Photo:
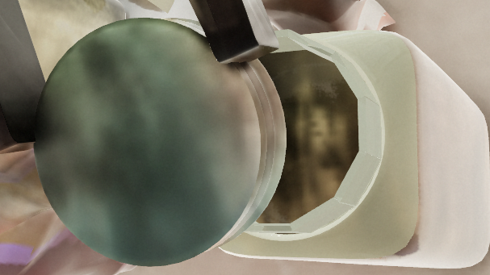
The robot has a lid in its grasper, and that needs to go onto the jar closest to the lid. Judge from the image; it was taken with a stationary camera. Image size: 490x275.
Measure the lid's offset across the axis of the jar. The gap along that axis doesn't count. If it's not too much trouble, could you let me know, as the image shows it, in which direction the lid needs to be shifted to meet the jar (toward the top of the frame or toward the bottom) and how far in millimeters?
Toward the top of the frame, 6.7 mm
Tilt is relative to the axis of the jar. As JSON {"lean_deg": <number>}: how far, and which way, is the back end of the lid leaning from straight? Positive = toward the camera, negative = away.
{"lean_deg": 7}
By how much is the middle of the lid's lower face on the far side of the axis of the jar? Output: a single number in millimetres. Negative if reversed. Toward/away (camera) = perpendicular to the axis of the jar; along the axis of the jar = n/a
14.6
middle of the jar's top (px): x=264, y=129
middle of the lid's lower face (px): x=172, y=136
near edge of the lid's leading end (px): x=285, y=171
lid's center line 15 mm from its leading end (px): x=142, y=141
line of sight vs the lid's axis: 21°
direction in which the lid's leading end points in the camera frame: [0.43, -0.02, 0.90]
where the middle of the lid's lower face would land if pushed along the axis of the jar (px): x=186, y=140
